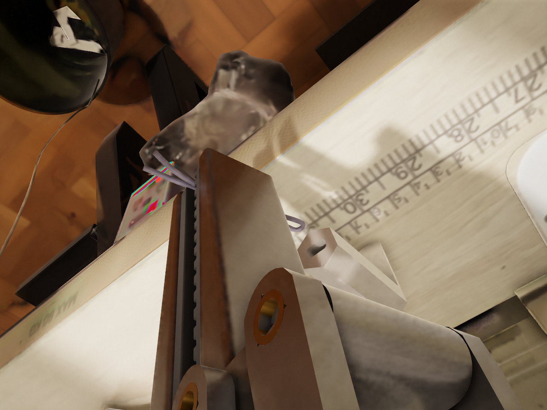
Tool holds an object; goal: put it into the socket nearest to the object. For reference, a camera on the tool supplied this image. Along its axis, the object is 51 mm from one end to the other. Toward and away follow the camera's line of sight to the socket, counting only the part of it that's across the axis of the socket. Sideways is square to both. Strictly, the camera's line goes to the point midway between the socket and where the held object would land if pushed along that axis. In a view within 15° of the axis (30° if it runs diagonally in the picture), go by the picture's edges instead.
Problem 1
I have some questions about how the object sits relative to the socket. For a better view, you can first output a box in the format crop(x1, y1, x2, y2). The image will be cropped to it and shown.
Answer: crop(270, 190, 370, 290)
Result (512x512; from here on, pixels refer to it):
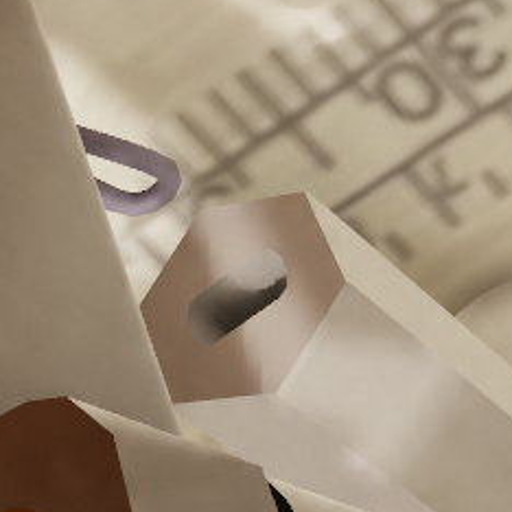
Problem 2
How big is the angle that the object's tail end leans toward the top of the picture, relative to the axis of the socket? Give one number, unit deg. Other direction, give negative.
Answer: -15
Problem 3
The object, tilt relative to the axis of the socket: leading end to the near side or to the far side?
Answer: near side
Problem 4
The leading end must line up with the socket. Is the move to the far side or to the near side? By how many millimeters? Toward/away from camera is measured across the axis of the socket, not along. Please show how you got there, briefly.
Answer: Leading end at (173, 196), socket at (236, 297)
Gap along the axis ≈ 8.5 mm
Pushed straight in, it lands at (250, 257)
Its miss has a component of 14.2 px to the far side
Scale that way ≈ 11.79 px/mm
Offset = 14.2 / 11.79 = 1.2 mm
So: 1.2 mm to the near side
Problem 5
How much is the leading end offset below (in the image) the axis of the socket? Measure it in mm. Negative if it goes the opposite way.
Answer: -2.4
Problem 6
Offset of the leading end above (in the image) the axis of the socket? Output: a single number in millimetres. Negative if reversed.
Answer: +2.4
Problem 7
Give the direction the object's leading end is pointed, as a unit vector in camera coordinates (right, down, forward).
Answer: [0.85, 0.35, 0.40]
